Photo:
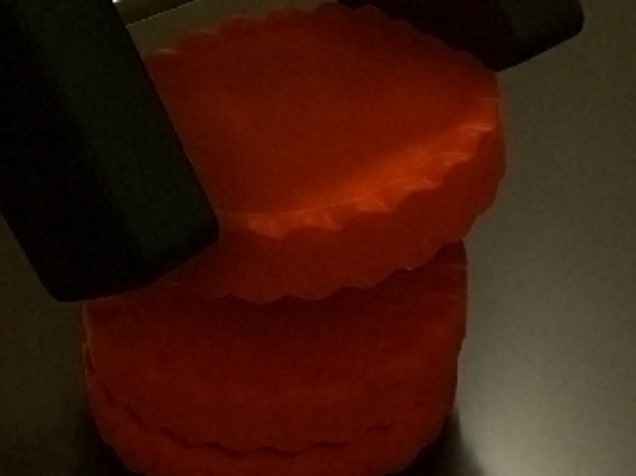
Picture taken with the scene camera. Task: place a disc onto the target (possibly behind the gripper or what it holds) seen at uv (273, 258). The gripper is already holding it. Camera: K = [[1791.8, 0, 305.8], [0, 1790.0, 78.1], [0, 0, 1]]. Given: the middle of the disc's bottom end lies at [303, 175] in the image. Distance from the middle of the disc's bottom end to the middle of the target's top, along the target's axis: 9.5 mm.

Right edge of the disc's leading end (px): [504, 148]
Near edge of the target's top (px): [278, 391]
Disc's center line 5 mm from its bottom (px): [294, 123]
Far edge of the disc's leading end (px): [297, 70]
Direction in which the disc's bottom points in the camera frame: [0.14, 0.84, 0.52]
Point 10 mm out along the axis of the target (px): [268, 159]
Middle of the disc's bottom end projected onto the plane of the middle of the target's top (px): [307, 270]
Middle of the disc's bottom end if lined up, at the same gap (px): [268, 164]

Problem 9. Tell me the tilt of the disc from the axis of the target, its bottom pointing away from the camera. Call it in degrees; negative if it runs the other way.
-1

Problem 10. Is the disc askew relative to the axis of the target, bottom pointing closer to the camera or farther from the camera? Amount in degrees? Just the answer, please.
1° closer

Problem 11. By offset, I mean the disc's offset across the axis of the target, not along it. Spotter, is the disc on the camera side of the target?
Yes
